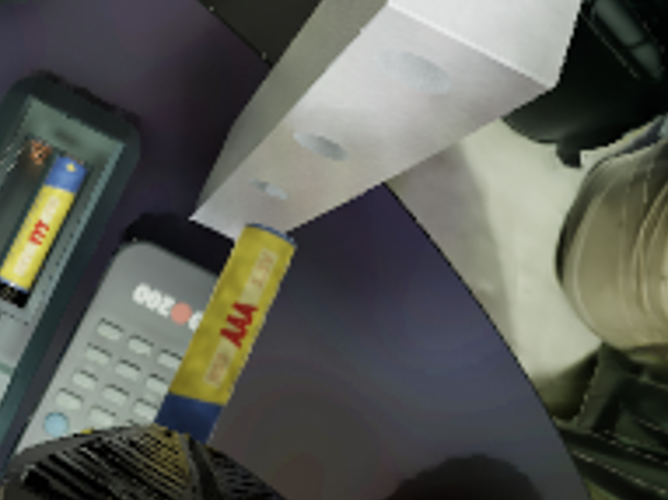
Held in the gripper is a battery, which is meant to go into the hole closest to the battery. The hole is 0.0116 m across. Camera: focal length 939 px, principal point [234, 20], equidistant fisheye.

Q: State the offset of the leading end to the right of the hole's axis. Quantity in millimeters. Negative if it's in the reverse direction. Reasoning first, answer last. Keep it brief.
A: Leading end at [271, 232], hole at [321, 146]
Gap along the axis ≈ 19.1 mm
Pushed straight in, it lands at [311, 141]
Its miss has a component of 11.3 px to the left
Scale that way ≈ 5.28 px/mm
Offset = 11.3 / 5.28 = 2.1 mm
So: -2.1
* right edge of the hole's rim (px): [350, 158]
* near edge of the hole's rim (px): [325, 138]
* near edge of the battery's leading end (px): [273, 227]
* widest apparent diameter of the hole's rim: 61 px
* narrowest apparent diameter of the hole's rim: 17 px
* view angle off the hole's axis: 74°
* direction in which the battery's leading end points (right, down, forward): [0.41, -0.83, 0.39]
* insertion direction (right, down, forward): [0.41, -0.84, 0.36]
